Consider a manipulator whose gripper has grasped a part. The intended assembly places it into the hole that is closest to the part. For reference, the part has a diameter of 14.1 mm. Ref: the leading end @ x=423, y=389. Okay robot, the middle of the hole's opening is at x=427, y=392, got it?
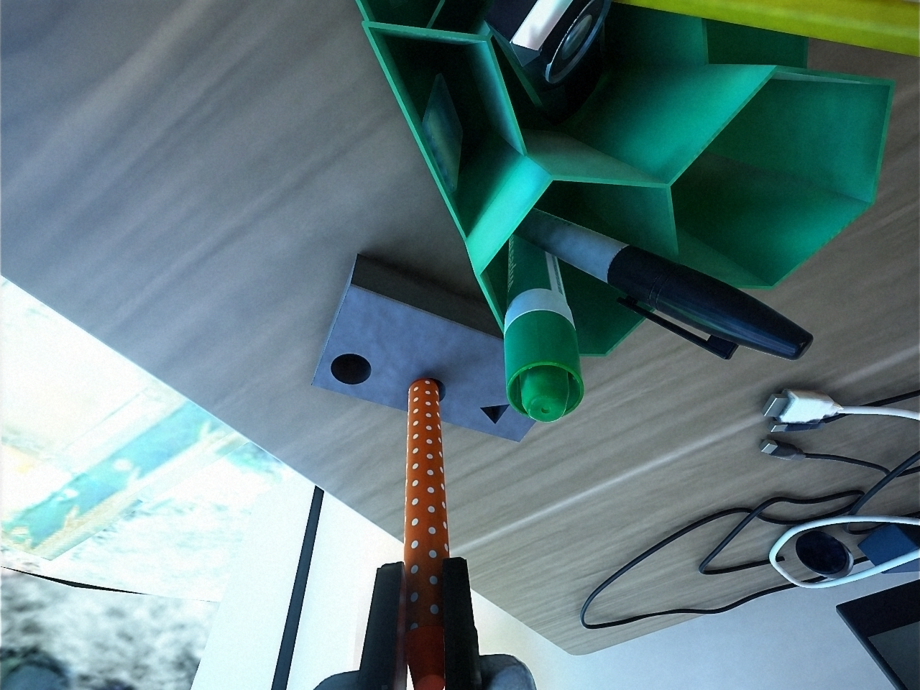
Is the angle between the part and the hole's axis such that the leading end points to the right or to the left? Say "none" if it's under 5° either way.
none
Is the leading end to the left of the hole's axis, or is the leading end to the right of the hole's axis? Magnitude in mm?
Left, 1.9 mm
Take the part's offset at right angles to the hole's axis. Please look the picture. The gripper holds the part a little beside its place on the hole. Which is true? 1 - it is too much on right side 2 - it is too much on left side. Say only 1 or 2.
2
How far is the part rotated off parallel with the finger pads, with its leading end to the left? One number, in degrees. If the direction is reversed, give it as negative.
1
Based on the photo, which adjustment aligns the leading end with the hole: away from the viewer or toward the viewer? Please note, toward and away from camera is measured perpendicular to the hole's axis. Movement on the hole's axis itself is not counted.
Away
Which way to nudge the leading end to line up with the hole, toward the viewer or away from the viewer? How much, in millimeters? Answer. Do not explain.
Away, 5.0 mm
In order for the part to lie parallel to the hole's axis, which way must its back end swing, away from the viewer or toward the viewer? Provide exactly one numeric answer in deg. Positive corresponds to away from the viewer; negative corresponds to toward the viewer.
4
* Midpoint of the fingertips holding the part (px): x=426, y=583
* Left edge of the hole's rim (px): x=409, y=393
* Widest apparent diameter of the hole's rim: 37 px
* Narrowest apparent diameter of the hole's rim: 27 px
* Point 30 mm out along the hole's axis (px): x=430, y=438
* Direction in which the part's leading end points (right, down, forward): [-0.08, -0.53, 0.85]
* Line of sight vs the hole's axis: 42°
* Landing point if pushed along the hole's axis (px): x=423, y=384
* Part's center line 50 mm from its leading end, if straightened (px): x=428, y=475
